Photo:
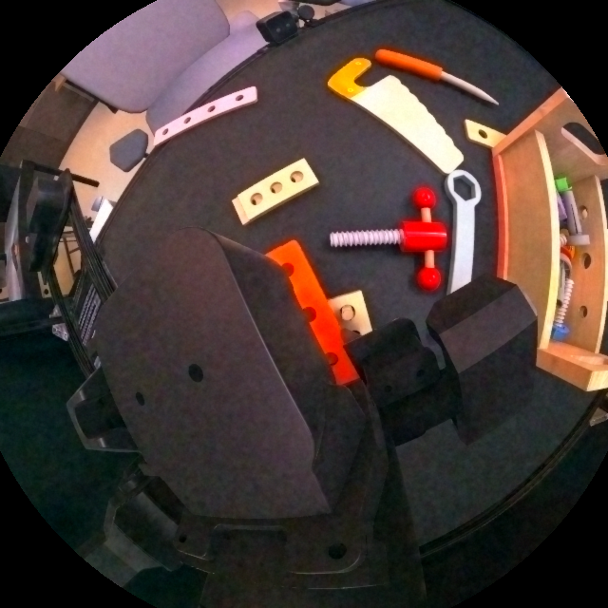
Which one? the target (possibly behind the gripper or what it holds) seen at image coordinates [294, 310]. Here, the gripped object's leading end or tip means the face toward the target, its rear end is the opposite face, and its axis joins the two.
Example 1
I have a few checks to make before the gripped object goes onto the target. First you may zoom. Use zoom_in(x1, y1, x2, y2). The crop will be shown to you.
zoom_in(180, 220, 400, 440)
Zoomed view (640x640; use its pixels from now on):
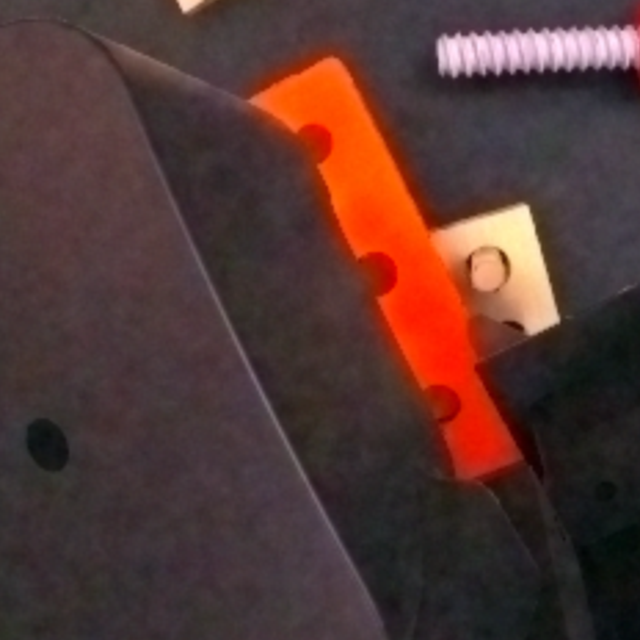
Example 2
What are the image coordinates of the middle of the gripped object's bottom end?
(382, 276)
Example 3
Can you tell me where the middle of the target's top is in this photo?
(335, 262)
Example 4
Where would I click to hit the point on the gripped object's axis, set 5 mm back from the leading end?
(378, 276)
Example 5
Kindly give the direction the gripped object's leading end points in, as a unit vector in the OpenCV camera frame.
[0.25, 0.01, 0.97]
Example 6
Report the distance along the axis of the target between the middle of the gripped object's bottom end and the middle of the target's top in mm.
Unclear when looking along the axis: probably 21 to 42 mm. A side view would help.
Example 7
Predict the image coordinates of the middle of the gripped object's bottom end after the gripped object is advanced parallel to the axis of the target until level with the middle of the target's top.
(395, 264)
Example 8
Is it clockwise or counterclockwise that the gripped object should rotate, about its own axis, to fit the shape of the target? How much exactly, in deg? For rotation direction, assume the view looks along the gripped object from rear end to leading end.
clockwise, 2°
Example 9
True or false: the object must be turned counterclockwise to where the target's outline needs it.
False
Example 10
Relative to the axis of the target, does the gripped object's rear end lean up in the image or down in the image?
up
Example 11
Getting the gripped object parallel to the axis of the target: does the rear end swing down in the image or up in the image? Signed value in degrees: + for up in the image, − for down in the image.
-6
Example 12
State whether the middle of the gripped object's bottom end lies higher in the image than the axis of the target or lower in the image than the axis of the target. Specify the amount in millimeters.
lower, 0.1 mm
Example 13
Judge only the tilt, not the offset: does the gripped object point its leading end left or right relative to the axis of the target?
right
